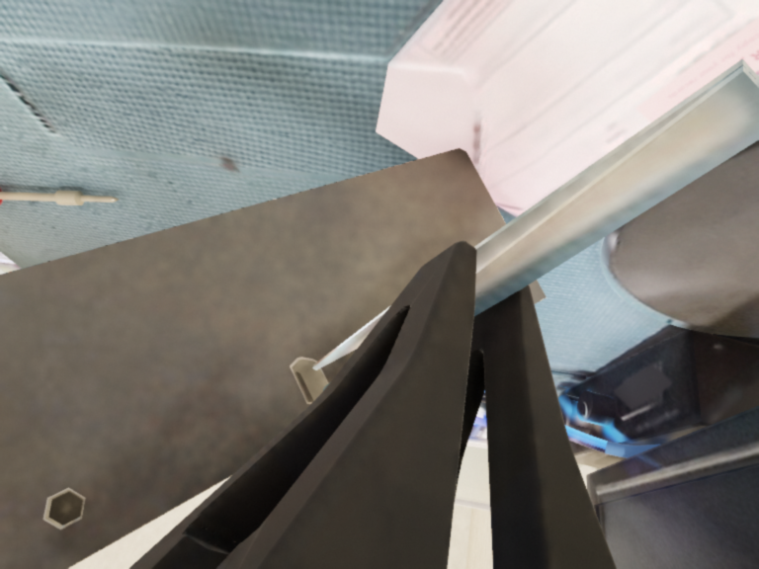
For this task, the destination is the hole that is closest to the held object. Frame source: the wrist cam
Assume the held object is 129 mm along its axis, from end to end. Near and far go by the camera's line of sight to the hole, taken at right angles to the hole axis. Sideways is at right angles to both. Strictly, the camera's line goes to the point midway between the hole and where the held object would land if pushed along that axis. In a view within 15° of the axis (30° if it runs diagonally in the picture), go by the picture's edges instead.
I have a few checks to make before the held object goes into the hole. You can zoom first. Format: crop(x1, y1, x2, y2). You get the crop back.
crop(270, 330, 370, 430)
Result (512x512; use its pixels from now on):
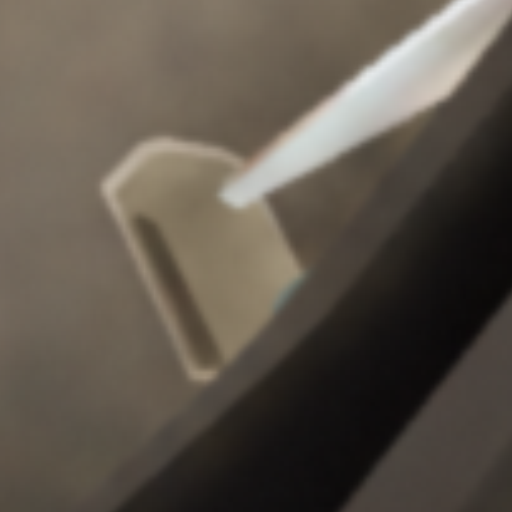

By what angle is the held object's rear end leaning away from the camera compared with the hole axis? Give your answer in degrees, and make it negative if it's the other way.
3

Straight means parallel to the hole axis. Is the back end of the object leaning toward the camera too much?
No

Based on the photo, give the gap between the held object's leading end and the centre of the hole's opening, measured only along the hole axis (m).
0.0053

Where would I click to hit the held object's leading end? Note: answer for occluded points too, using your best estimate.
(256, 251)

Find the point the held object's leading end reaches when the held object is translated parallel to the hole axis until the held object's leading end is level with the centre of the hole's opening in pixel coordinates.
(225, 268)

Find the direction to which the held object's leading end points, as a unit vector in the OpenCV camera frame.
[-0.47, 0.39, 0.79]

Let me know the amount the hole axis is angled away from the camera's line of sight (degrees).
23

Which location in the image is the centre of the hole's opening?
(219, 268)

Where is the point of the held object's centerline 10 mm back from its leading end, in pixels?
(326, 206)

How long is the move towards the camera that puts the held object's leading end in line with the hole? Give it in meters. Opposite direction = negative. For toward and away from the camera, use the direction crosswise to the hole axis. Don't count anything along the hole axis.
0.0003

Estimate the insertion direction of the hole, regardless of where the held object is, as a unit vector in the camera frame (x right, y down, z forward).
[-0.45, 0.33, 0.83]
